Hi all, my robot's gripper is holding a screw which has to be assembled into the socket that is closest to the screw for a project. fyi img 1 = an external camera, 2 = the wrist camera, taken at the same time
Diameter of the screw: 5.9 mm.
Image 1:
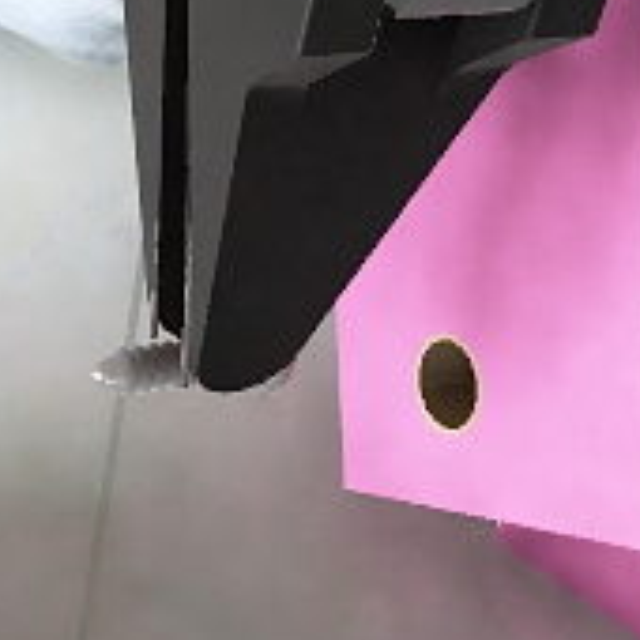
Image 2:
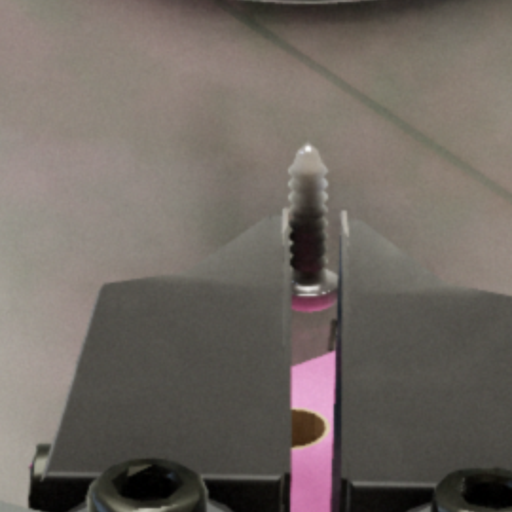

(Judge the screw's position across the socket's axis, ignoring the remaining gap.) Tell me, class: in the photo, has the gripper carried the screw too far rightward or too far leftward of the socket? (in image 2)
It has carried it too far rightward.
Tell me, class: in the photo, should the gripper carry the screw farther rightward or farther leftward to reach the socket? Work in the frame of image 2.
It should carry it farther leftward.
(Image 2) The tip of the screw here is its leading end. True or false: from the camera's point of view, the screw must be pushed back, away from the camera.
True
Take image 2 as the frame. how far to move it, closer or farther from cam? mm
farther, 4.1 mm
